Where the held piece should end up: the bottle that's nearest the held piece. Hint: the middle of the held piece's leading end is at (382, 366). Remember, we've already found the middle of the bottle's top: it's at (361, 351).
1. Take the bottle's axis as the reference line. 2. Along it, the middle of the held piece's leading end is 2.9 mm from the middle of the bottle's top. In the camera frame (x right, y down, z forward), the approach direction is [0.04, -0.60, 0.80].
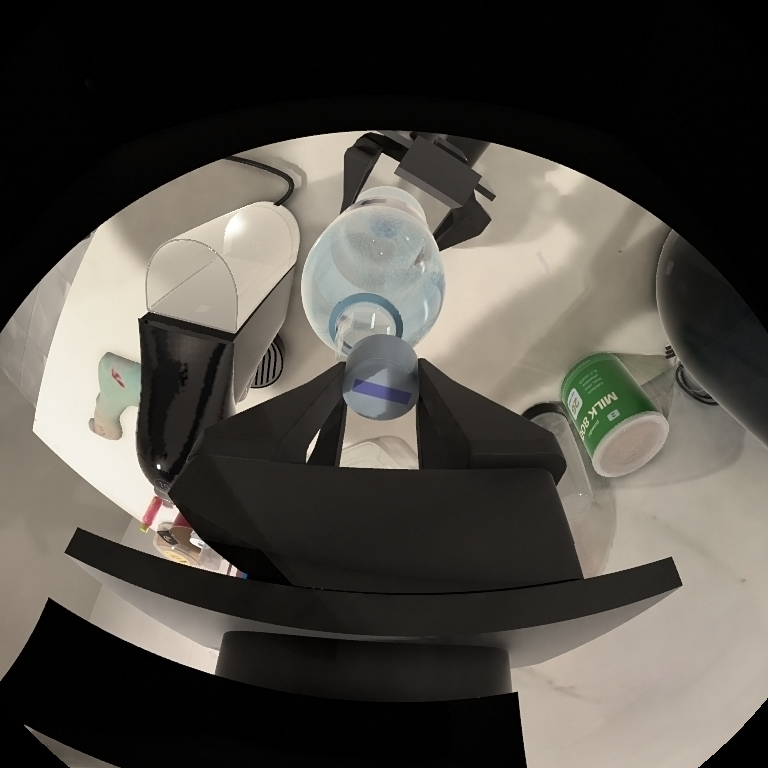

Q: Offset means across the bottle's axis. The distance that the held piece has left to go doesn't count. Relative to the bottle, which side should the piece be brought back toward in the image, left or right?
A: Left
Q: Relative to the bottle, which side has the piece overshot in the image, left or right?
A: Right
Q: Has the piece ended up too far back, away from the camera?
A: Yes
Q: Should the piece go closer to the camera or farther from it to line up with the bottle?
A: Closer
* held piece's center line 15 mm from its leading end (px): (380, 389)
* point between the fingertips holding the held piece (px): (382, 374)
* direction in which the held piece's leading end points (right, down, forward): [0.04, -0.58, 0.81]
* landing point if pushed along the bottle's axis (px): (382, 362)
